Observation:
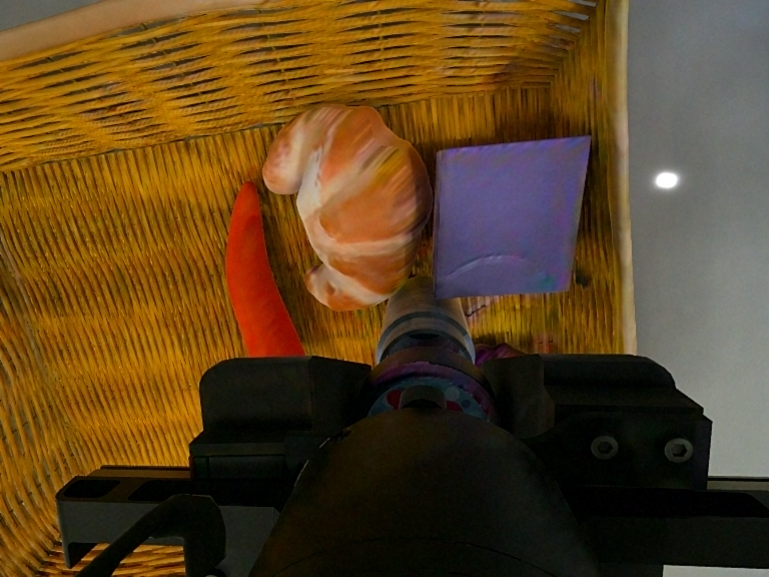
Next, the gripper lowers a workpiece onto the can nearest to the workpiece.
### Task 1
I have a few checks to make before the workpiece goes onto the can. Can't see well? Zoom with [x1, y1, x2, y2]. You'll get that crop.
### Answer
[280, 290, 500, 510]
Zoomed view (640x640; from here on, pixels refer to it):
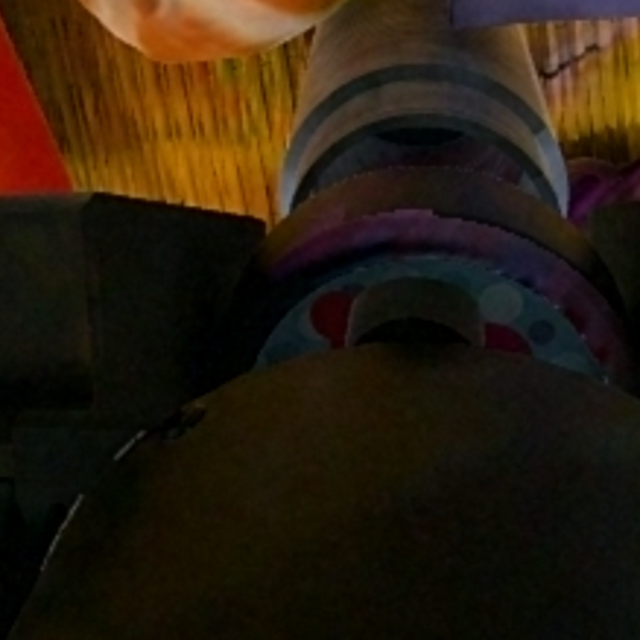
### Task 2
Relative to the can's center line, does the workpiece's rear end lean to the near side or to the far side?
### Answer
Near side
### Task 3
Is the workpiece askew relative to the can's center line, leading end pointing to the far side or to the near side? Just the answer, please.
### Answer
Far side
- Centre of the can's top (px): x=424, y=241
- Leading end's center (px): x=425, y=356
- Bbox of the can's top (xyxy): [285, 113, 564, 361]
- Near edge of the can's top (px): x=419, y=111
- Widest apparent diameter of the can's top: 280 px
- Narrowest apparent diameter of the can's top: 248 px
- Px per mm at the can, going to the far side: 6.2
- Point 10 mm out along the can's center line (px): x=425, y=276
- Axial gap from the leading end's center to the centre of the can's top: 29 mm
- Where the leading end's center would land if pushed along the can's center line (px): x=422, y=244
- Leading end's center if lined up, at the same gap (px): x=427, y=353
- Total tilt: 6°
